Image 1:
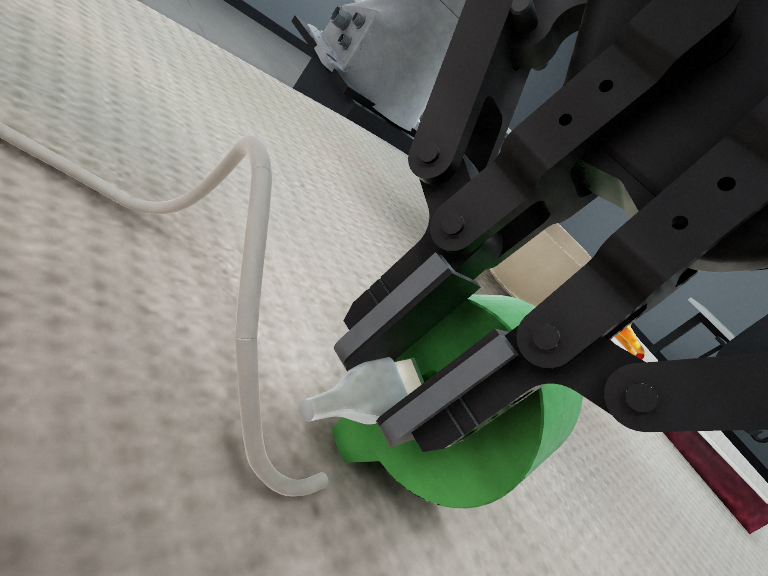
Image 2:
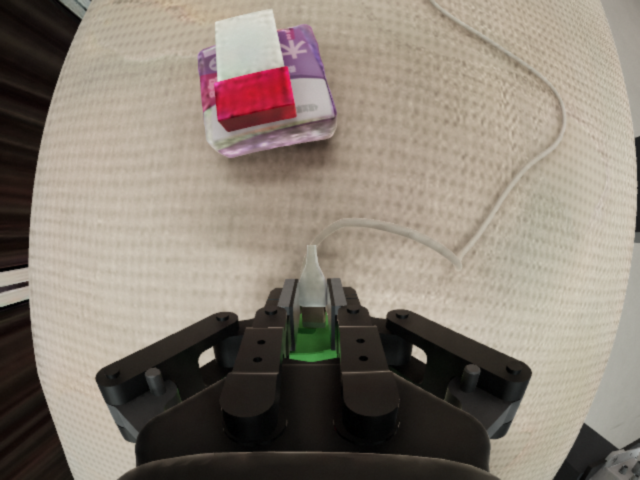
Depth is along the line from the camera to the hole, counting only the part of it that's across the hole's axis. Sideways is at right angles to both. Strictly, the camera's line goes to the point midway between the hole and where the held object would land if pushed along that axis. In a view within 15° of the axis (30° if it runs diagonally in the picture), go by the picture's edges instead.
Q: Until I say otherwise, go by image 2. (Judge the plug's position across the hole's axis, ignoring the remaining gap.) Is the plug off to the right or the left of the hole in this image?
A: The right
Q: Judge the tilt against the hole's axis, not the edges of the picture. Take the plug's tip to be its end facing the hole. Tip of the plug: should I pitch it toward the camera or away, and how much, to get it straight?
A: Away, 2°
